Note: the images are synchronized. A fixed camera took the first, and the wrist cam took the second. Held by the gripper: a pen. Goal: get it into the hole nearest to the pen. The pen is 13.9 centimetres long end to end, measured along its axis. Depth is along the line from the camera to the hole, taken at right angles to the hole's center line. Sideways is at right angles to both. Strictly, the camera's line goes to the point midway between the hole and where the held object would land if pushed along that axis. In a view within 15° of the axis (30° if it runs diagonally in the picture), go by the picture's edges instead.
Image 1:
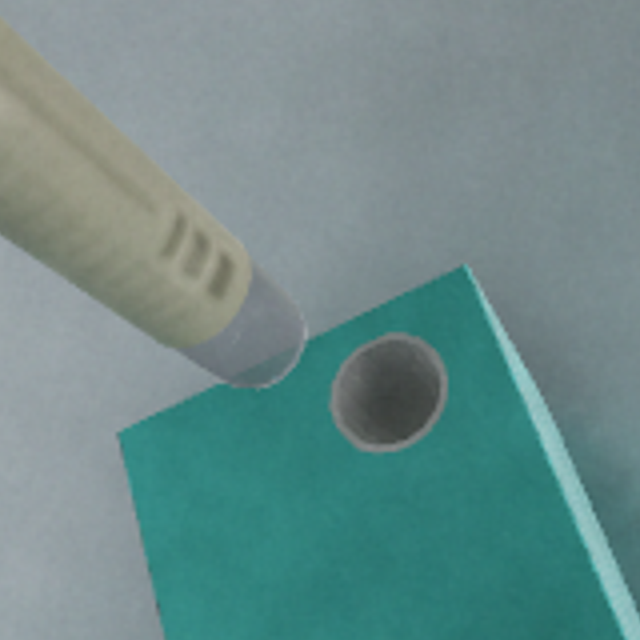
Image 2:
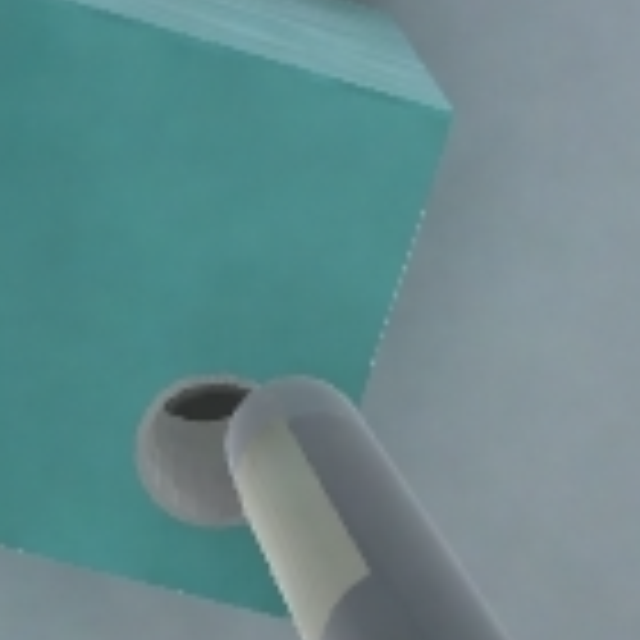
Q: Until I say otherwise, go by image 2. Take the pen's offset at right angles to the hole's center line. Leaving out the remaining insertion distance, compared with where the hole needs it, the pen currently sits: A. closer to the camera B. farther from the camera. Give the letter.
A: A
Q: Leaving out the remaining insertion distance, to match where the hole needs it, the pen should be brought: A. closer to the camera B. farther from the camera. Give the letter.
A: B
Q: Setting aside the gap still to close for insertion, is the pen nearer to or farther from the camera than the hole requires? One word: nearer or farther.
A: nearer
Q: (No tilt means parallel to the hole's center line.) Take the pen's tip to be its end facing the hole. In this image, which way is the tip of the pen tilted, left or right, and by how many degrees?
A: Left, 5 degrees
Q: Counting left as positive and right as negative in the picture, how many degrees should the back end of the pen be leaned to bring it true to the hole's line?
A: 5°
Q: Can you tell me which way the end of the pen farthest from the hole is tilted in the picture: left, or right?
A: Right
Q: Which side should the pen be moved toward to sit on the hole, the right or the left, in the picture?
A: left
